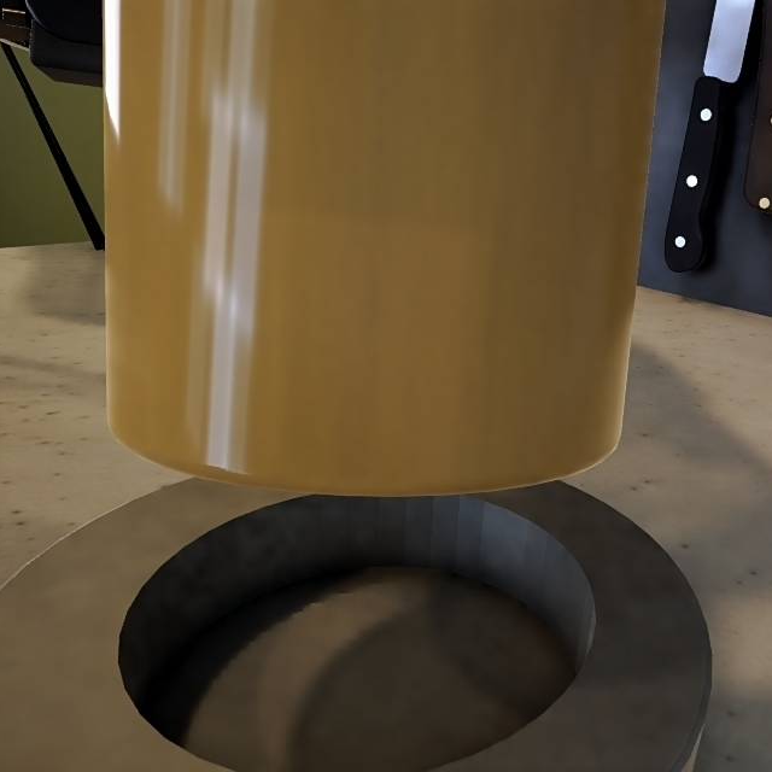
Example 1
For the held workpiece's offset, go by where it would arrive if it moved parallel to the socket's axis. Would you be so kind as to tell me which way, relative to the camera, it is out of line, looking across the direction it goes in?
Away from the camera

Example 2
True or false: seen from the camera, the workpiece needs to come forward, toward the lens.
True

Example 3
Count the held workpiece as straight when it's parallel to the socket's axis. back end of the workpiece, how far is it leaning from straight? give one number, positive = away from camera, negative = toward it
+11.3°

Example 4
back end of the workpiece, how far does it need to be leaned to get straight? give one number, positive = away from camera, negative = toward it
-11.3°
